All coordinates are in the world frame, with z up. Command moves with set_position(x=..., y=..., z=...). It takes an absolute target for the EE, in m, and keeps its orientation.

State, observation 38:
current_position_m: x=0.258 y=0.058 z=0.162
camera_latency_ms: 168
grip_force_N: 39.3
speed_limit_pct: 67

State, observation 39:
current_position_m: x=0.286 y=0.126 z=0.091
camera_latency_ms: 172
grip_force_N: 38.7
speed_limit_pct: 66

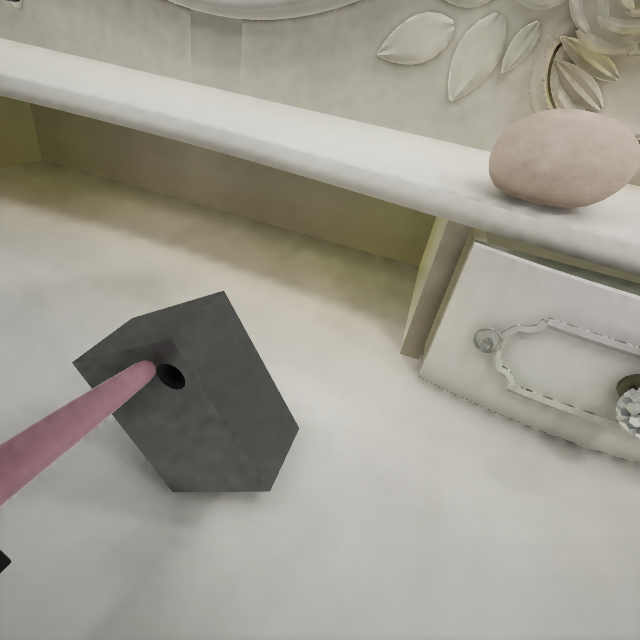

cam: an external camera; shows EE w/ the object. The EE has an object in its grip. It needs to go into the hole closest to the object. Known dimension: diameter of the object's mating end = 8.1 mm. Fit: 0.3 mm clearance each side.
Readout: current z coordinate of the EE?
0.091

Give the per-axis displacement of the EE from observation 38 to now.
x=0.028 y=0.068 z=-0.071
